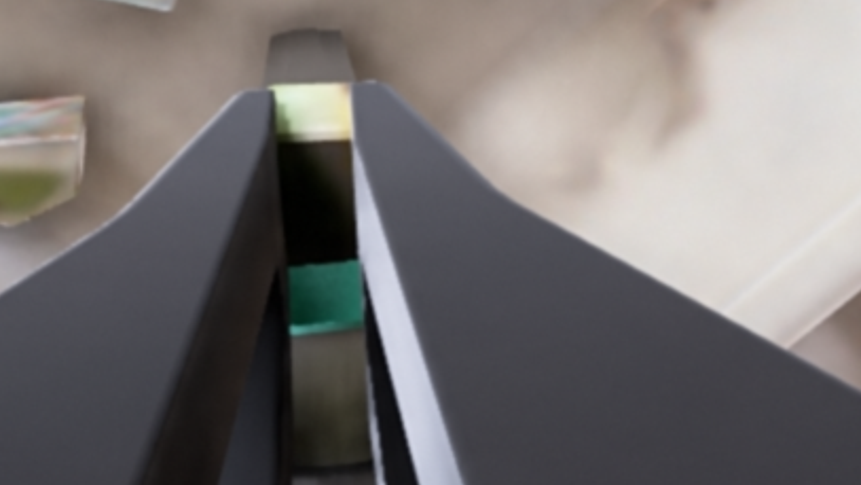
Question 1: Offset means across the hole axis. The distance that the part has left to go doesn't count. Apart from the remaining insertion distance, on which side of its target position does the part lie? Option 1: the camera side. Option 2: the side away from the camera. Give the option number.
1
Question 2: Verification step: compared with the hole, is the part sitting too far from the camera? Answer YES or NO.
NO
